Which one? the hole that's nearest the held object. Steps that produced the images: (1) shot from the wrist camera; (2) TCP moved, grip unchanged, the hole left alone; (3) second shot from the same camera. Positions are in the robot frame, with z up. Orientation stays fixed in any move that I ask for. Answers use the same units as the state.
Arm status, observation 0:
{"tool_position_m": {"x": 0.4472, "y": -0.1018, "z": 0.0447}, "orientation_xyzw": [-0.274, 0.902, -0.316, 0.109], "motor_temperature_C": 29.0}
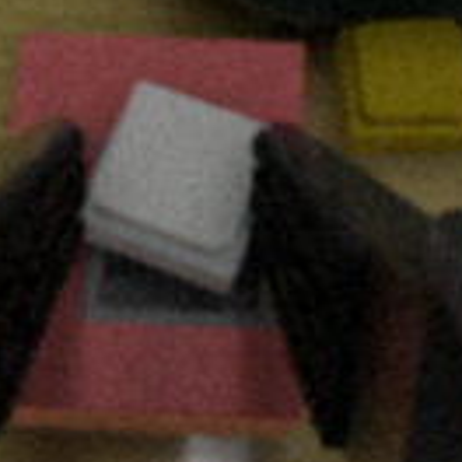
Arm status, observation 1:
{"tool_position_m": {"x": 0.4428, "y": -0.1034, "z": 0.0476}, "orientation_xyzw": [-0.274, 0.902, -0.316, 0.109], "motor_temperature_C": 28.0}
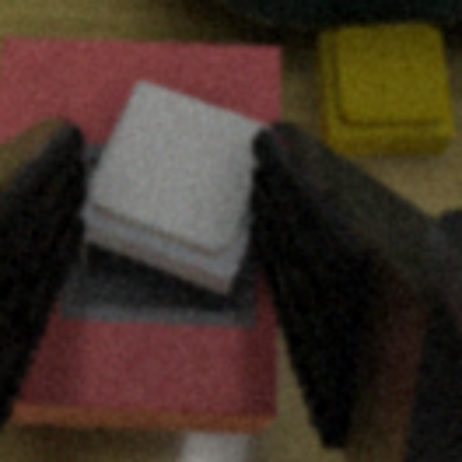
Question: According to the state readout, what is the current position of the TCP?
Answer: {"x": 0.4428, "y": -0.1034, "z": 0.0476}

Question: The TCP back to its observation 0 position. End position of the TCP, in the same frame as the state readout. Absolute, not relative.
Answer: {"x": 0.4472, "y": -0.1018, "z": 0.0447}
